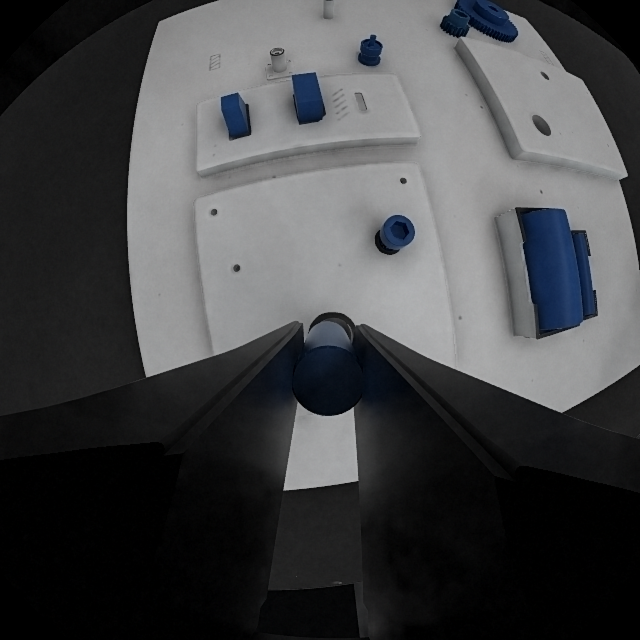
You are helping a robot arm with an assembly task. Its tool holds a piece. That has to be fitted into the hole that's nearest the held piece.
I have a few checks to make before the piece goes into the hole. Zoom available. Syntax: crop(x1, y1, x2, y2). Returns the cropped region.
crop(260, 290, 380, 410)
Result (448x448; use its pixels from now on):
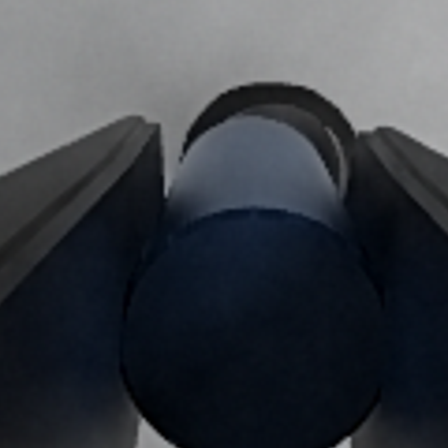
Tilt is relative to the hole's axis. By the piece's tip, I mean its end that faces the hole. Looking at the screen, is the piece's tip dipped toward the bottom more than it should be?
No
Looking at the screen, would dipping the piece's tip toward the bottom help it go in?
Yes
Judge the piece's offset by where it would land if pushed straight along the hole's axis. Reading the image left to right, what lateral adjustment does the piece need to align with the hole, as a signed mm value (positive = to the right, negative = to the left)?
+3 mm
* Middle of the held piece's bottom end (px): x=252, y=193
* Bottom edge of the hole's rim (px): x=273, y=251
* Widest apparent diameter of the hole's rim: 149 px
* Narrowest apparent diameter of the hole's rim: 145 px
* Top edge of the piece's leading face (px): x=252, y=116
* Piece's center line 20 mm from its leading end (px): x=253, y=235
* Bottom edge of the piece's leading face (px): x=251, y=268
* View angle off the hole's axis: 7 degrees
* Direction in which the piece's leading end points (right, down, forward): [0.02, -0.10, 0.99]
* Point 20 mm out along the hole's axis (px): x=282, y=199
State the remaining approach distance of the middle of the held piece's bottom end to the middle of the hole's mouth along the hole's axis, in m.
Can't tell exactly from nearly end-on: roughly 0.011 to 0.024 m. A look from the side would help.
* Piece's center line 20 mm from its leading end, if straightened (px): x=257, y=222
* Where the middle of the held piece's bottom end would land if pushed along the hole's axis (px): x=249, y=179
